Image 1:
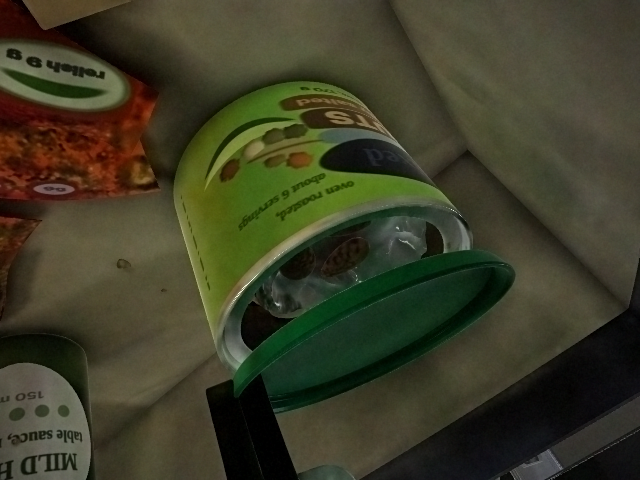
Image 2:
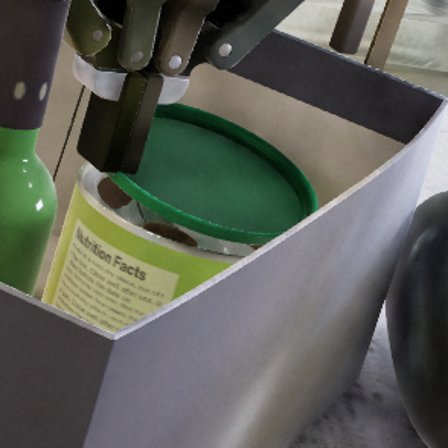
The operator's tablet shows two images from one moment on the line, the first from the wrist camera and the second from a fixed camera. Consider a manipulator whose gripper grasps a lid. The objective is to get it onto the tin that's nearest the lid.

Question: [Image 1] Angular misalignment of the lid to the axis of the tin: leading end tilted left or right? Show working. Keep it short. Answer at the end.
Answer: Leading end at (369, 332)
10 mm back along its center line: (385, 363)
If it were straight, that would be at (386, 361)
The difference has a component of 1.5 px left
At about 3.5 px/mm, that's 1.5 / 3.5 = 0.4 mm
Its rear end leans asin(0.4 / 10) = 2° that way, so its leading end points right
Answer: right
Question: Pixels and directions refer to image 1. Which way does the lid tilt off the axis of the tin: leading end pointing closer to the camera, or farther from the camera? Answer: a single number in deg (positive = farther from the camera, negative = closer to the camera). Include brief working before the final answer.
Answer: If it were straight, the lid would be seen about 67° from end-on
It's seen about 76° from end-on
Its rear end leans 76 - 67 = 9° farther from the camera, so its leading end points closer to the camera
Answer: -9
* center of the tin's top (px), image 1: (353, 308)
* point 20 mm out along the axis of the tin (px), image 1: (384, 363)
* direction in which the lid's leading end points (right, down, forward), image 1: [-0.39, -0.79, 0.47]
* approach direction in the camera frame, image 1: [-0.39, -0.70, 0.60]
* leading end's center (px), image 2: (199, 177)
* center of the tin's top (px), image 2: (192, 202)
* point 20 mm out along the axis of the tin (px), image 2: (208, 153)
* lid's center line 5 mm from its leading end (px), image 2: (204, 165)
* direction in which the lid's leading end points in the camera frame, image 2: [-0.32, 0.84, 0.43]
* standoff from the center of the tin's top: 10.0 mm
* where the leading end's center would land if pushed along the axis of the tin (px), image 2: (192, 201)
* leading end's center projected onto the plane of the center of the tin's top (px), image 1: (355, 305)
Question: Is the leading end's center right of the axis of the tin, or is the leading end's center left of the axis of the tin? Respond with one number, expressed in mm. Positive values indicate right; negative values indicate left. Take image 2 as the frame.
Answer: -0.4
